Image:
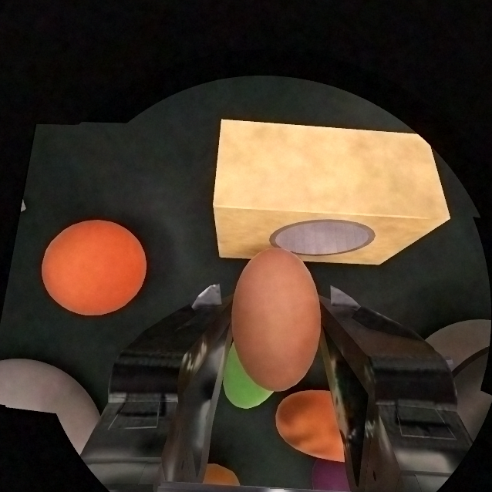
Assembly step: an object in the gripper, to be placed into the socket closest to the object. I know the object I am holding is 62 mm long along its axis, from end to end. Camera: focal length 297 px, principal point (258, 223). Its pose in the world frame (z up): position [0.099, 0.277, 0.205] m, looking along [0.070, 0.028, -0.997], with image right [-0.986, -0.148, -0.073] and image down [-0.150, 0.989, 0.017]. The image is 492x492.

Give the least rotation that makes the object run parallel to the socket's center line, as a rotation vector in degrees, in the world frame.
[7, 1, 0]
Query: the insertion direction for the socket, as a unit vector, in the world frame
[0.14, -0.89, -0.44]
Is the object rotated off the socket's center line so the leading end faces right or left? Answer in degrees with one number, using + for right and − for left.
0
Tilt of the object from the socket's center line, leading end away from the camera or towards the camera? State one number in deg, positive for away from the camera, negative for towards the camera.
-7
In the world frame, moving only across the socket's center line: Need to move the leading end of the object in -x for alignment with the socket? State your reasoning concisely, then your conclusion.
Move right ≈ 21.7 mm, along [-0.98, -0.19, 0.06]
Move away from the camera ≈ 0.9 mm, along [-0.13, 0.42, -0.90]
x: 21.7 × -0.98 + 0.9 × -0.13 = -21.4 mm
Answer: Yes
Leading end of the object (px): (276, 248)
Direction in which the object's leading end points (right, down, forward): [0.01, -0.95, 0.30]
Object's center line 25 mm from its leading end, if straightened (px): (276, 300)
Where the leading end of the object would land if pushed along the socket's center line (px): (275, 240)
